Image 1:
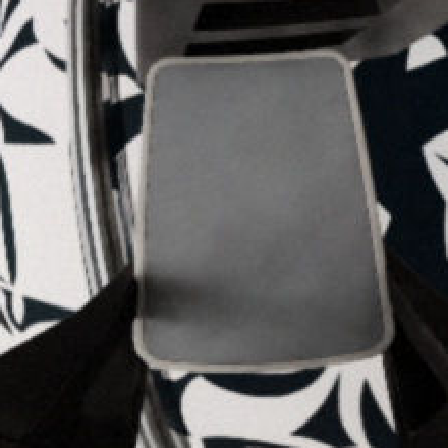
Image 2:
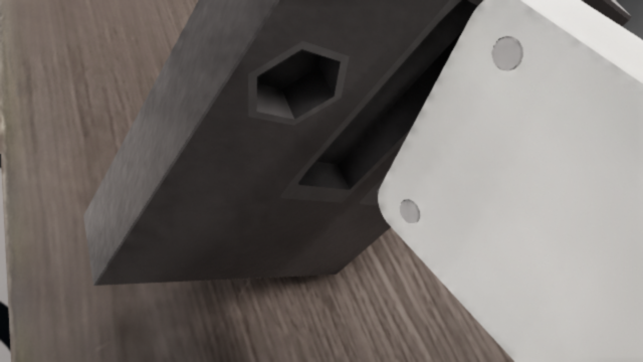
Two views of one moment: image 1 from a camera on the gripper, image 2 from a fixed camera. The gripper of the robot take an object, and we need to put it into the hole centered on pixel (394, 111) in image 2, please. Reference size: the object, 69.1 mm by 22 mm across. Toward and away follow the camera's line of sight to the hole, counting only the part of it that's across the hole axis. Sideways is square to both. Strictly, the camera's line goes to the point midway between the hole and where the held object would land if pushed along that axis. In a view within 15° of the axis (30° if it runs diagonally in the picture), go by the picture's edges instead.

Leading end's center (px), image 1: (249, 68)
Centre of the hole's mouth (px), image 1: (275, 45)
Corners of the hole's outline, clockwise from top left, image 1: (187, 43), (366, 26), (341, 45), (181, 61)
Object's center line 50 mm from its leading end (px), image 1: (256, 205)
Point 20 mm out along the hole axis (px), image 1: (285, 95)
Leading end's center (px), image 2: (444, 103)
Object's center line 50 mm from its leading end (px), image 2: (607, 245)
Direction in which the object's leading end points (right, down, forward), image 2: [-0.60, -0.67, 0.44]
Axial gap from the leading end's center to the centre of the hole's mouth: 8.3 mm
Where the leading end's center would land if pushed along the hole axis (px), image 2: (429, 81)
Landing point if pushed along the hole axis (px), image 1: (245, 47)

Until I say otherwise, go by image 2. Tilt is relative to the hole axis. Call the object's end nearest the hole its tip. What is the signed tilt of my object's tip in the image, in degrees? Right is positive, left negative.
-15°

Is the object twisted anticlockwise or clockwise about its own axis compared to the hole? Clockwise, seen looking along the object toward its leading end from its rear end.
Anticlockwise

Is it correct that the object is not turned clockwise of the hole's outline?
Yes

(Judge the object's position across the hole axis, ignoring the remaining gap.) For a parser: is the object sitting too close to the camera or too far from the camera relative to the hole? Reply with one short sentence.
It is too close to the camera.

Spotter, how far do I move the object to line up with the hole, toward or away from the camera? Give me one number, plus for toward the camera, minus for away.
-3.7 mm

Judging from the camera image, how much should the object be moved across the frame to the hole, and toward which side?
12.1 mm toward the left

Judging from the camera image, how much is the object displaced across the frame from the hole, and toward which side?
12.1 mm toward the right

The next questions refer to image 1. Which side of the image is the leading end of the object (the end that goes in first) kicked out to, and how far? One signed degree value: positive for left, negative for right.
-6°

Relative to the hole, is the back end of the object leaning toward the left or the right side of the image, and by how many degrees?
Toward the left side, 6 degrees
